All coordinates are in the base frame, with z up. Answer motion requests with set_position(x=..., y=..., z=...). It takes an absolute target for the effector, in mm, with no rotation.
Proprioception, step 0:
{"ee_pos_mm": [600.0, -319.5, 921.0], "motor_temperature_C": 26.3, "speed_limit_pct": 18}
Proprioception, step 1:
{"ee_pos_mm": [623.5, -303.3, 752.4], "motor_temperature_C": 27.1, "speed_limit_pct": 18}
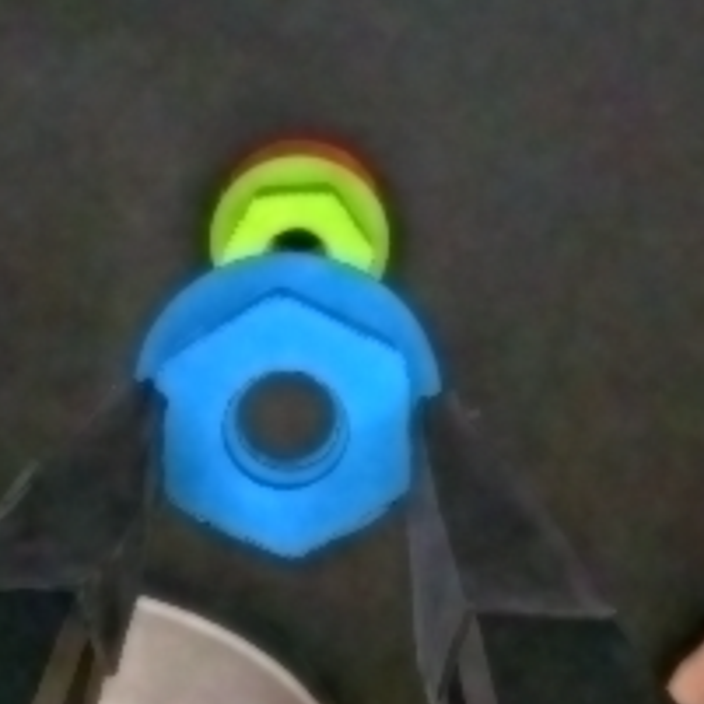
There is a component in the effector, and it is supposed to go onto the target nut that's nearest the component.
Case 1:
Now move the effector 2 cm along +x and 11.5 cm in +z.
set_position(x=643.5, y=-303.3, z=867.4)

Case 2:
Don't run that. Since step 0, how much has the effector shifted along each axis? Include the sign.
[23.5, 16.2, -168.6]

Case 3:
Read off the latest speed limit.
18%
